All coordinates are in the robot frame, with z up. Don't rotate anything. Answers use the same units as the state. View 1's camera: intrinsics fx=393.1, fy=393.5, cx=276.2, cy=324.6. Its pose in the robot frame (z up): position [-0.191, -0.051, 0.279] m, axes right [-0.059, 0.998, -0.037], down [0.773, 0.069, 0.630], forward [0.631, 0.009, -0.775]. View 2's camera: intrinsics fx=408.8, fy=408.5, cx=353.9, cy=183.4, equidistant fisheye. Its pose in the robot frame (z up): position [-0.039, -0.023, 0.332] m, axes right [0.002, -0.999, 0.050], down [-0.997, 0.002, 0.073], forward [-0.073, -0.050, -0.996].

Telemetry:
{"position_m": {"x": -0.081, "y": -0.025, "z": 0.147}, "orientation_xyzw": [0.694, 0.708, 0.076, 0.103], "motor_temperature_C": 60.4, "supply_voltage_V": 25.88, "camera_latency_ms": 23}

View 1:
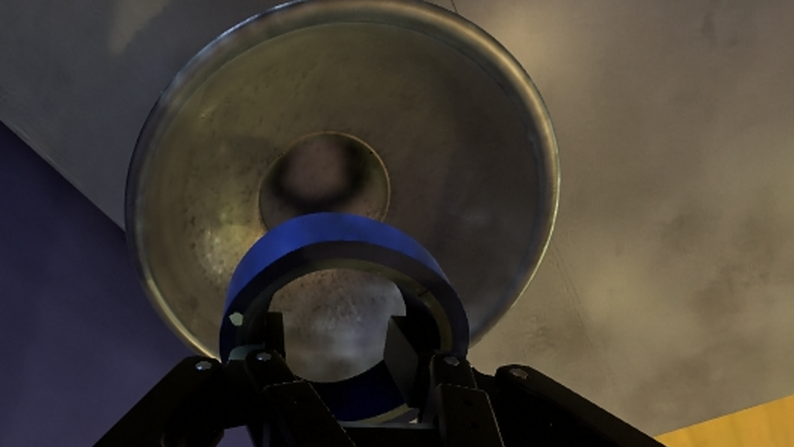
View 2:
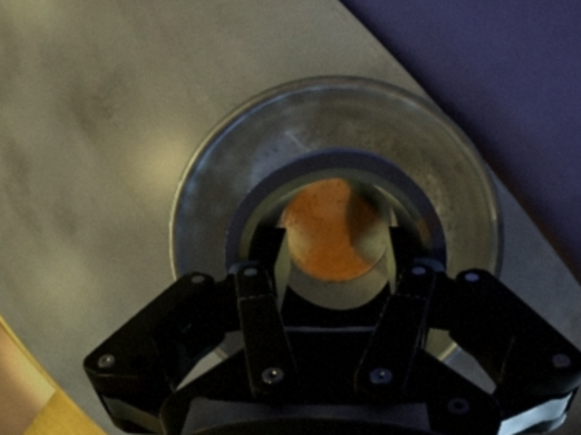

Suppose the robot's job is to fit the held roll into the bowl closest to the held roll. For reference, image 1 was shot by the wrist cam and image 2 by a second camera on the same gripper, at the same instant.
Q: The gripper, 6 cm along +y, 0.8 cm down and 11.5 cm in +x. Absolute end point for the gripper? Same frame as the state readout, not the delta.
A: {"x": 0.034, "y": 0.035, "z": 0.139}
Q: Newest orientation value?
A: [0.694, 0.708, 0.076, 0.103]
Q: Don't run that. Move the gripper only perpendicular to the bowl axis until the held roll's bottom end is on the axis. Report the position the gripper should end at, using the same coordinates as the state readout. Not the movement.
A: {"x": -0.091, "y": -0.025, "z": 0.147}
